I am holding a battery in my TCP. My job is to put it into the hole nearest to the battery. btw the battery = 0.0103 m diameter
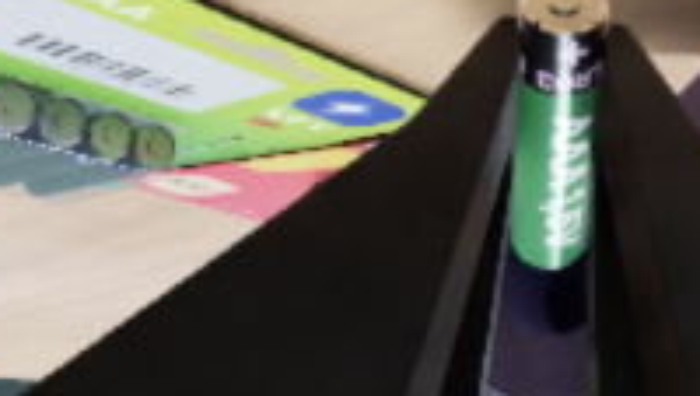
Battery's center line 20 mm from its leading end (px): (554, 142)
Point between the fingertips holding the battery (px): (560, 59)
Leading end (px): (548, 238)
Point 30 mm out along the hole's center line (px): (491, 228)

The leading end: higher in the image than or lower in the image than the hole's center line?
Higher

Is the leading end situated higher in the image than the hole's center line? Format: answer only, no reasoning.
Yes
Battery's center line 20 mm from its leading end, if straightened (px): (507, 205)

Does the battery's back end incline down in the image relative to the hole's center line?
No
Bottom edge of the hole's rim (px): (554, 335)

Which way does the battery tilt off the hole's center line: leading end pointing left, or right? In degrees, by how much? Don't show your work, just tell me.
15° left

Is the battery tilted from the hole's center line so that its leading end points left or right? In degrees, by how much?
15° left
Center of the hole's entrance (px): (554, 273)
